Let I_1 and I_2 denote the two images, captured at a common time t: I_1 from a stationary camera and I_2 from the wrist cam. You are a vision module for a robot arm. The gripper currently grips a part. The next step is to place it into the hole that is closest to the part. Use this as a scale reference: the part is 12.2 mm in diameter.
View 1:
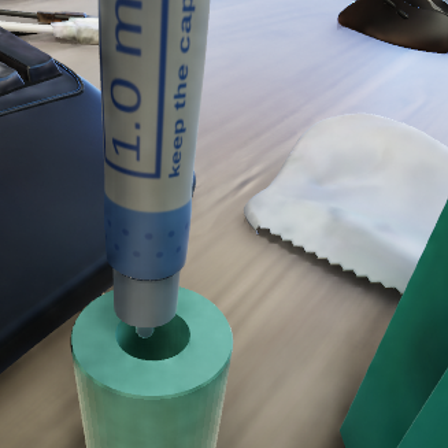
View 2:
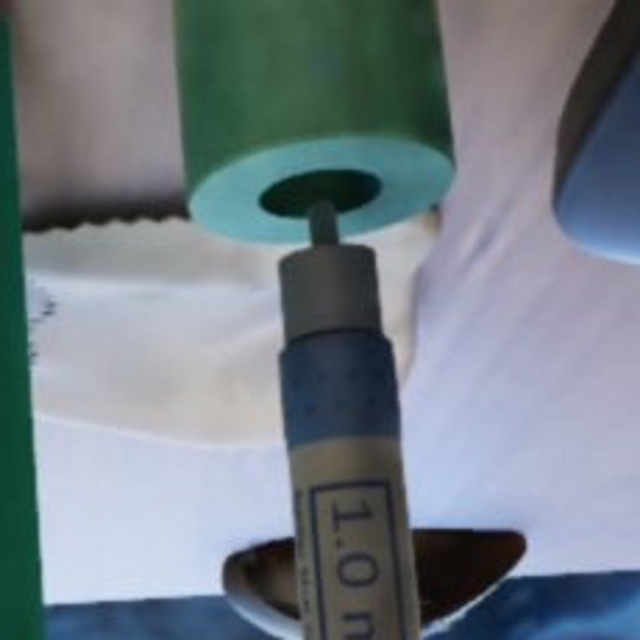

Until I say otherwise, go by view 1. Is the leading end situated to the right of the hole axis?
no
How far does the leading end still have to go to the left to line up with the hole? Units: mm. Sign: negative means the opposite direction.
-1.5
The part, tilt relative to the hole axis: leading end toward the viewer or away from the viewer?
toward
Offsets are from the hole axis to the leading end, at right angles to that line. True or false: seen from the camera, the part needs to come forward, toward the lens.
False
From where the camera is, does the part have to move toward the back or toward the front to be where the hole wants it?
back
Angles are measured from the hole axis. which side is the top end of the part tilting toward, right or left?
right
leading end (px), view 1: (144, 335)
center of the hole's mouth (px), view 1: (153, 333)
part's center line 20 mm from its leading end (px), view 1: (147, 235)
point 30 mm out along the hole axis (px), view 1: (154, 178)
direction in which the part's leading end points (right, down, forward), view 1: [-0.10, 0.73, 0.67]
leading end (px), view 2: (321, 201)
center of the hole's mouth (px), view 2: (320, 194)
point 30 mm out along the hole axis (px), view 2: (346, 460)
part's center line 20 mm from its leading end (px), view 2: (337, 382)
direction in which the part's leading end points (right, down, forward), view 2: [-0.06, -0.99, 0.14]
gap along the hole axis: 2.0 mm
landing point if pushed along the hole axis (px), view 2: (319, 183)
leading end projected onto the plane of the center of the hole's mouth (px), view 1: (144, 344)
